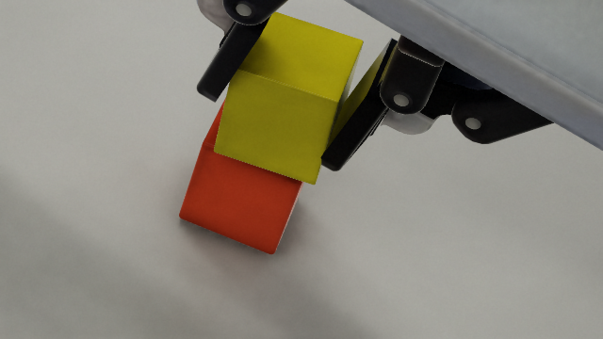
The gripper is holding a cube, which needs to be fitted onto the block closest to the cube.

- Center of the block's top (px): (266, 131)
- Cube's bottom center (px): (277, 137)
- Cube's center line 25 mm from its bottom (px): (296, 67)
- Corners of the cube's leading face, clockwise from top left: (242, 90), (340, 122), (314, 186), (212, 152)
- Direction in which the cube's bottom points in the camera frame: [-0.21, 0.74, 0.64]
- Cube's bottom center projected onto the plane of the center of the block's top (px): (274, 146)
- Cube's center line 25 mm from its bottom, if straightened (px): (301, 69)
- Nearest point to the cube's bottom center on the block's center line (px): (269, 121)
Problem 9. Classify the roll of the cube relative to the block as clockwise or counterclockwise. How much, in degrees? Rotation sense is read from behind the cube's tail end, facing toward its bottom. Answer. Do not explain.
0 deg
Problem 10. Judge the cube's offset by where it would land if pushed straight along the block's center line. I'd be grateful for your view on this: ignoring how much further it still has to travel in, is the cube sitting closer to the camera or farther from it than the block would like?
closer
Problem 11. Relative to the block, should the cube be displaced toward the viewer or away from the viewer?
Away from the viewer
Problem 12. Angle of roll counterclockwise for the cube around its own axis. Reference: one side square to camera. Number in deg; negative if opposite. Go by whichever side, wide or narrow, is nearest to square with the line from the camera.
-6
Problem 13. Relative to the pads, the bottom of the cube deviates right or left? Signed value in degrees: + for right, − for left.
14
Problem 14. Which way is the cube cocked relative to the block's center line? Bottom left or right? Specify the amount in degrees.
Right, 3 deg
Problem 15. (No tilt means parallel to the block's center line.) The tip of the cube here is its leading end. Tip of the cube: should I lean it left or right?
Left.
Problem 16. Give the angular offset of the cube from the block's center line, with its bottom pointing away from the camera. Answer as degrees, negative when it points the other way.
-1
